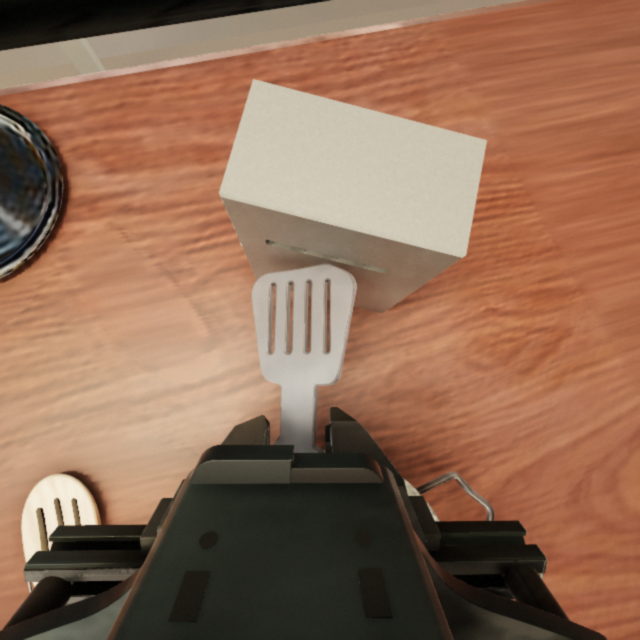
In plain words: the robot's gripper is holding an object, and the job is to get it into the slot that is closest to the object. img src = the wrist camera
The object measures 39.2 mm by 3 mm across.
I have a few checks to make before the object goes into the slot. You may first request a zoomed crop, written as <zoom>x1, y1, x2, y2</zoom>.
<zoom>180, 130, 540, 490</zoom>
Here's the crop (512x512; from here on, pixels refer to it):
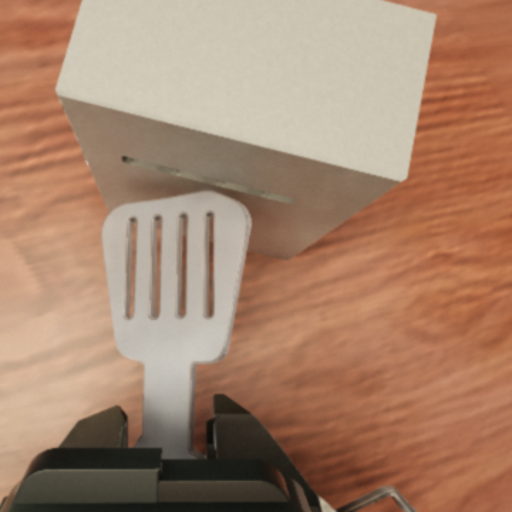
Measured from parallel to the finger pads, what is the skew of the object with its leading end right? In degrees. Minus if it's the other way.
+1
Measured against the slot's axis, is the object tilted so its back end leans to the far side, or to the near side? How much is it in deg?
0 deg
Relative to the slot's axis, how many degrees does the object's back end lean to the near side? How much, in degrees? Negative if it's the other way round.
0
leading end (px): [172, 194]
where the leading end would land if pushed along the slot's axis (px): [175, 183]
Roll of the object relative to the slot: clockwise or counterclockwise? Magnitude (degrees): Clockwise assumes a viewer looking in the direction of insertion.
26 deg counterclockwise
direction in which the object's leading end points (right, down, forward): [0.02, -0.99, 0.13]
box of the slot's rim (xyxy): [121, 155, 296, 204]
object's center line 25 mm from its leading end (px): [170, 296]
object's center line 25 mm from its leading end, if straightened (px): [147, 293]
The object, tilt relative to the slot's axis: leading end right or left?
left
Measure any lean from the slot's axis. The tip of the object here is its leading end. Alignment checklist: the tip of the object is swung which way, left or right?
left
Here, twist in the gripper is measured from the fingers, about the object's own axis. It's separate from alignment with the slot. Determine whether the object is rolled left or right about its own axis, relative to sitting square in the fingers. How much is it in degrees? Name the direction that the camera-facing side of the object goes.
25 deg left
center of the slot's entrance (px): [208, 180]
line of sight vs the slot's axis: 71 deg
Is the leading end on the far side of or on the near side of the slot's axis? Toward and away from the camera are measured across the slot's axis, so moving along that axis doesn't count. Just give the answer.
far side
